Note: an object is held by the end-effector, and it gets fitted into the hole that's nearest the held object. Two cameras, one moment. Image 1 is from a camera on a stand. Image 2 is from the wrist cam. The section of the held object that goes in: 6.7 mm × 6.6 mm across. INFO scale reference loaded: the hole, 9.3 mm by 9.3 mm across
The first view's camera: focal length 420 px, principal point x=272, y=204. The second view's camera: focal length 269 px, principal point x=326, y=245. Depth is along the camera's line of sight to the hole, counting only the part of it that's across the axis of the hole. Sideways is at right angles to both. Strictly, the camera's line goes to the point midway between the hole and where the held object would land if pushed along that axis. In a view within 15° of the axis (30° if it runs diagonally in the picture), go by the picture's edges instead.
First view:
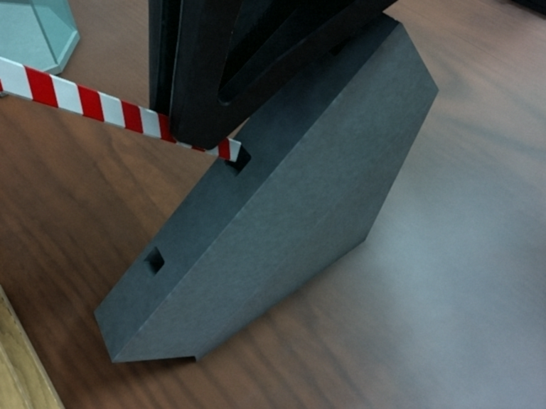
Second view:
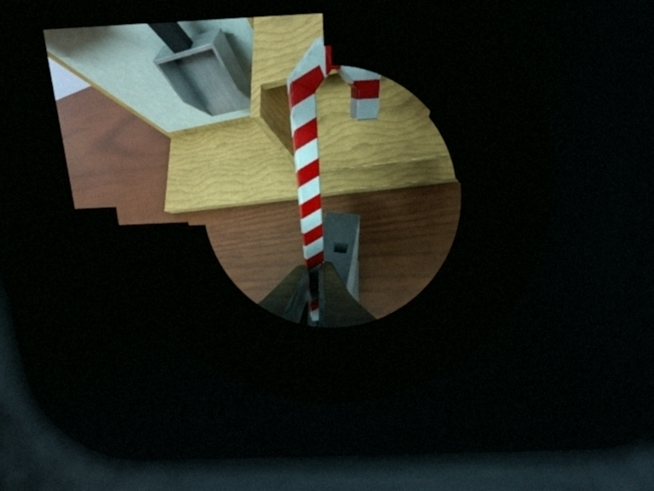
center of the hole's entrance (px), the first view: x=237, y=159
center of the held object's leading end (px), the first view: x=232, y=150
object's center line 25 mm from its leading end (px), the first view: x=172, y=131
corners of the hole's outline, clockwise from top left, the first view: x=239, y=142, x=252, y=157, x=235, y=178, x=223, y=162
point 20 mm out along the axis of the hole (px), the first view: x=196, y=139
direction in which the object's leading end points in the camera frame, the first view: [0.61, 0.13, 0.78]
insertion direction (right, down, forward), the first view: [0.56, 0.23, 0.80]
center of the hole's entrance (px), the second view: x=322, y=318
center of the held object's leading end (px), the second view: x=318, y=314
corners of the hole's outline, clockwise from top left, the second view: x=315, y=308, x=334, y=311, x=330, y=328, x=310, y=325
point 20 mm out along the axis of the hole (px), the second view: x=321, y=290
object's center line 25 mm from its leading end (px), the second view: x=314, y=270
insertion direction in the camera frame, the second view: [0.03, 0.76, 0.64]
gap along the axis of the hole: 6.1 mm
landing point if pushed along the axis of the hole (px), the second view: x=318, y=322
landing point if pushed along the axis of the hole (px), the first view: x=243, y=156
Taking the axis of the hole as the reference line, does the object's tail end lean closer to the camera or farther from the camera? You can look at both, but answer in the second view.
farther
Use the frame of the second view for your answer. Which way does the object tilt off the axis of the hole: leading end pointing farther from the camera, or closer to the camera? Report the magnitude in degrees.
6.6 degrees closer
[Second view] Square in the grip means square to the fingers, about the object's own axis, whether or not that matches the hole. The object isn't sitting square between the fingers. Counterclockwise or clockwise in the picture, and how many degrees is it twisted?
Counterclockwise, 14.2°
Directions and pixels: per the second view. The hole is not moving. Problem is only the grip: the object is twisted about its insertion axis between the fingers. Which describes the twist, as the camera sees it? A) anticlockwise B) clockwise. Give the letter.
A
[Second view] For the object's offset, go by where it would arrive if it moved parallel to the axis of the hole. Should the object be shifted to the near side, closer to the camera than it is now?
No
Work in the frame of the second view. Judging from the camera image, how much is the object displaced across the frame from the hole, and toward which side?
2.0 mm toward the left
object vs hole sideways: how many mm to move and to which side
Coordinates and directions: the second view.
2.0 mm, right
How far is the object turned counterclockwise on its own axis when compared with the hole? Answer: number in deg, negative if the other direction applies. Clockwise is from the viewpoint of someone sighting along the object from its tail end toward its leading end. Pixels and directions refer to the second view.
25.1
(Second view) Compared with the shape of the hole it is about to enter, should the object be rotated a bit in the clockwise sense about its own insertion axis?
Yes
